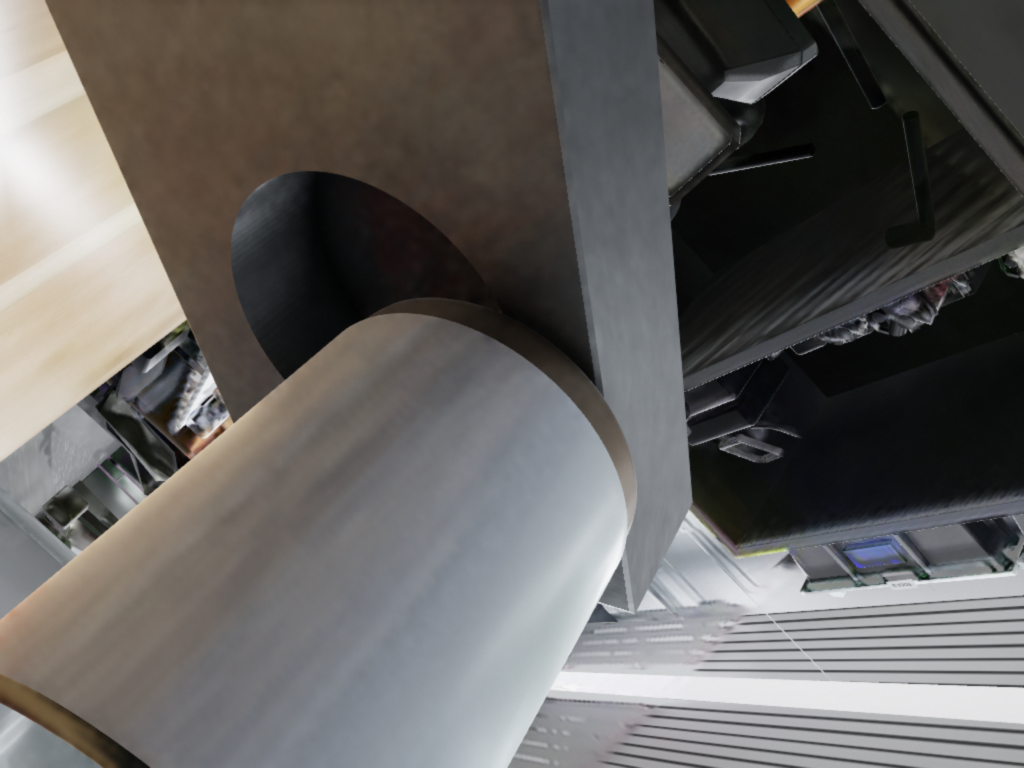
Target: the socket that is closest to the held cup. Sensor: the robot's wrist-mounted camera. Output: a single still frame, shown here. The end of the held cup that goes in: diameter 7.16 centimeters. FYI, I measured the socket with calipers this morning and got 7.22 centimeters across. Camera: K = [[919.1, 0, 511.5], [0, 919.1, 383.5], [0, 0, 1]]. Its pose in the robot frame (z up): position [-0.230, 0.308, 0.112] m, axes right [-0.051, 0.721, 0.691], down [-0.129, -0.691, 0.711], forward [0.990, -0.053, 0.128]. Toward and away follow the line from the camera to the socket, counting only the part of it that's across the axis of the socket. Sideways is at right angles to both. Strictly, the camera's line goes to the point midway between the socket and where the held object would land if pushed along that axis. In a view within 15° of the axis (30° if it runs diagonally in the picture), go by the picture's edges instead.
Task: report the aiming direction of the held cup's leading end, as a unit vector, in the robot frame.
[0.73, 0.69, 0.02]
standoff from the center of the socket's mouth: 2 mm
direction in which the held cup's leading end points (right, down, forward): [0.47, -0.56, 0.69]
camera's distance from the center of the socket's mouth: 19.2 cm
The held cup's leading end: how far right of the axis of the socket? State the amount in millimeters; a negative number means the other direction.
+32
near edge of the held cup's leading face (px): (578, 357)
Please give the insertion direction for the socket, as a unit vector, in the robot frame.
[0.71, 0.71, 0.00]
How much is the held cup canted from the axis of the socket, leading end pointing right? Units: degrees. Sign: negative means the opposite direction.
+0.9
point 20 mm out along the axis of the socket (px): (309, 391)
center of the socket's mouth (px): (369, 334)
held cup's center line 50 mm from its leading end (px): (341, 617)
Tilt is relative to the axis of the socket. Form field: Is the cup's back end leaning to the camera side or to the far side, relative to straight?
The back end leans 1.7° to the camera side.
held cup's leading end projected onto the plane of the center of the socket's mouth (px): (491, 434)
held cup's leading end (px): (487, 439)
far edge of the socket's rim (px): (313, 411)
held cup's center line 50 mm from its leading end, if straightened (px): (341, 623)
